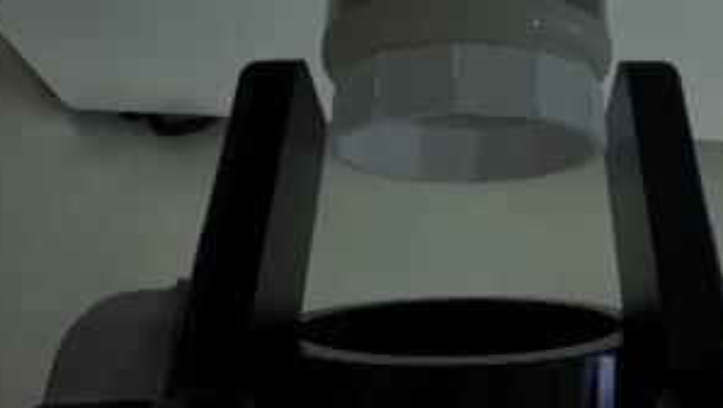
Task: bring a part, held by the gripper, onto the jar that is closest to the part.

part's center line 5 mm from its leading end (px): (460, 369)
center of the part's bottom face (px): (461, 322)
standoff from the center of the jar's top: 22.0 mm
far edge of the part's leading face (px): (462, 295)
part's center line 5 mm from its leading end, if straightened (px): (460, 371)
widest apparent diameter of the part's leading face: 396 px
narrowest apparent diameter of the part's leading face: 70 px
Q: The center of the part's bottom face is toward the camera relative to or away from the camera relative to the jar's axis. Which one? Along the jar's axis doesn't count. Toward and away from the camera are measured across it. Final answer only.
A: toward
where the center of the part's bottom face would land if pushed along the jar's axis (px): (464, 135)
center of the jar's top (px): (467, 153)
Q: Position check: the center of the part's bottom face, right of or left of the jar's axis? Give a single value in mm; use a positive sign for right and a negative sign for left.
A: -0.4
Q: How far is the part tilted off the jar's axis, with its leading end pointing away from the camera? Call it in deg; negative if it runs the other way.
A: -12
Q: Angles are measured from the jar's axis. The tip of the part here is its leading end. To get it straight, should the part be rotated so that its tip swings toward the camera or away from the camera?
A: Away from the camera
